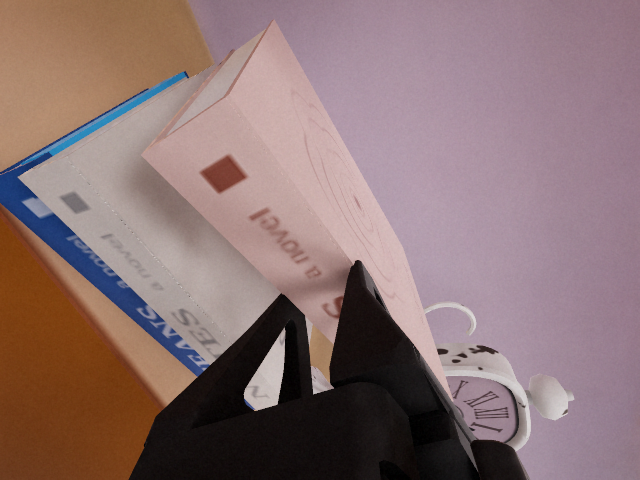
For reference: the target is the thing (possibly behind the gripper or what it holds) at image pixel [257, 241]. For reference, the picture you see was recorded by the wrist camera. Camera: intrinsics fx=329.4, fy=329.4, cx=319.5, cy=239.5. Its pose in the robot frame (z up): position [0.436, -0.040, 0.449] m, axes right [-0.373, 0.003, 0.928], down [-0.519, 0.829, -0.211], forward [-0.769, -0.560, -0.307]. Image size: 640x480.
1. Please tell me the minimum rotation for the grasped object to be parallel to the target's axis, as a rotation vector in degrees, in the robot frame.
[-9, -7, 0]
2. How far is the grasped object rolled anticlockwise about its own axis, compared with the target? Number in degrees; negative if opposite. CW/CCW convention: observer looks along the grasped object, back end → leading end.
4
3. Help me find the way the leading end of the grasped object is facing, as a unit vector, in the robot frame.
[-0.12, 0.15, -0.98]
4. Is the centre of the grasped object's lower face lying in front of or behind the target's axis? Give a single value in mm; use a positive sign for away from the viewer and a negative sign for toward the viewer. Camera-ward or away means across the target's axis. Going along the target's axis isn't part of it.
-11.7
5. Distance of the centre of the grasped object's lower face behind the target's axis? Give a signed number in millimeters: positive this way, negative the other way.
-11.7
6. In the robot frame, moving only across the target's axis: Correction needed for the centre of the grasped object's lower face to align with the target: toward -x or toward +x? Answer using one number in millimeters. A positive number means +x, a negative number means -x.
-4.7
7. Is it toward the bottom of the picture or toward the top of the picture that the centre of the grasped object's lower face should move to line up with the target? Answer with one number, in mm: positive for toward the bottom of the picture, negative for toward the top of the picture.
-7.5
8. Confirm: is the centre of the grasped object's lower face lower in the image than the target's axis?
Yes
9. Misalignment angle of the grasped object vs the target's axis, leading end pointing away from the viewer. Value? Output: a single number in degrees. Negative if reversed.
0
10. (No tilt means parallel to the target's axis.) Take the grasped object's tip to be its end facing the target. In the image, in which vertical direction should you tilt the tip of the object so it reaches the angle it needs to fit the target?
Up
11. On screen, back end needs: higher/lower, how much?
Lower, 11°
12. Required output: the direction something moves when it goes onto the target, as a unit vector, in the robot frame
[0.00, 0.00, -1.00]
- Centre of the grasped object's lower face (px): x=319, y=236
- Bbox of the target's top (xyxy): [66, 62, 321, 417]
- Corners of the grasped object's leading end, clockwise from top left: x=231, y=50, x=371, y=260, x=404, y=414, x=140, y=155
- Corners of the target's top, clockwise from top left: x=66, y=155, x=215, y=62, x=321, y=270, x=298, y=417
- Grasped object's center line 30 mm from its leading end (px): x=358, y=219
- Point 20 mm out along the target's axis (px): x=279, y=235
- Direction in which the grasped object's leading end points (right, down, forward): [-0.86, 0.40, 0.31]
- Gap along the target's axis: 55.0 mm
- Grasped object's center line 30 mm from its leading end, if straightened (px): x=361, y=227
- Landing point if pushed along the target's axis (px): x=252, y=252
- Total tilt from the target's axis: 11°
